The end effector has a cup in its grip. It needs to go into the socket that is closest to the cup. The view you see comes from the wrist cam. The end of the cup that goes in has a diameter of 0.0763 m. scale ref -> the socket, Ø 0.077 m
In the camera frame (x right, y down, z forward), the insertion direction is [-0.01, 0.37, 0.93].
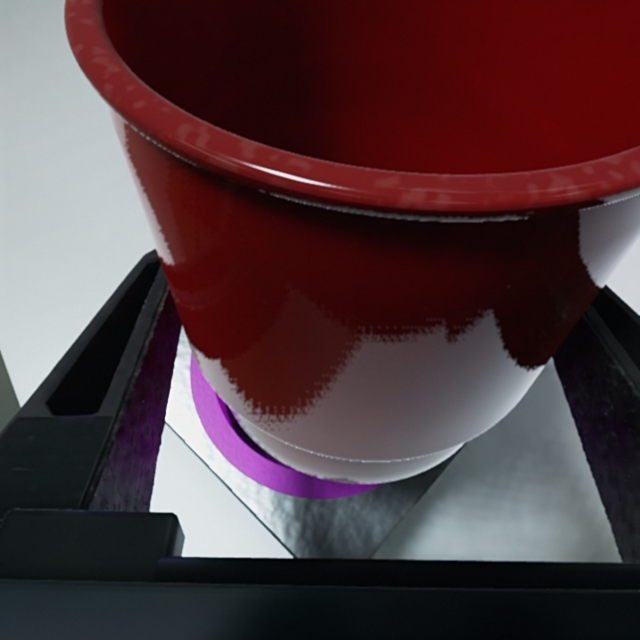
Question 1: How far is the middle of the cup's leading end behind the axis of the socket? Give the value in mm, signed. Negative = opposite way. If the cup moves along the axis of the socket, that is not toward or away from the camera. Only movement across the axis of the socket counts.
-13.0
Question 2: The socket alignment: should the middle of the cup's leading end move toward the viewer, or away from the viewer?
Away
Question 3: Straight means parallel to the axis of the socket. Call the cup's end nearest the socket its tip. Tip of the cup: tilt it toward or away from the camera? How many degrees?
Away, 14°
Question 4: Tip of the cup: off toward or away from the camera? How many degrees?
Toward, 14°
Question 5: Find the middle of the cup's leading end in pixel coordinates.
(354, 352)
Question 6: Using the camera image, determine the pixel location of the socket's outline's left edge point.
(214, 348)
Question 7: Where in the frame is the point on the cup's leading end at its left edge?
(223, 337)
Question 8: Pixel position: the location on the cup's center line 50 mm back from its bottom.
(375, 205)
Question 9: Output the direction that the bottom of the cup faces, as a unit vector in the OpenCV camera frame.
[-0.02, 0.58, 0.81]
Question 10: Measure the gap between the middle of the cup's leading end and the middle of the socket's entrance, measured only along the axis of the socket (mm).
53.1 mm
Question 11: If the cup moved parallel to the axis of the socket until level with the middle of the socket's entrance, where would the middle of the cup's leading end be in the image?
(343, 400)
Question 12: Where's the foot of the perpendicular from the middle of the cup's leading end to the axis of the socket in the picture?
(323, 302)
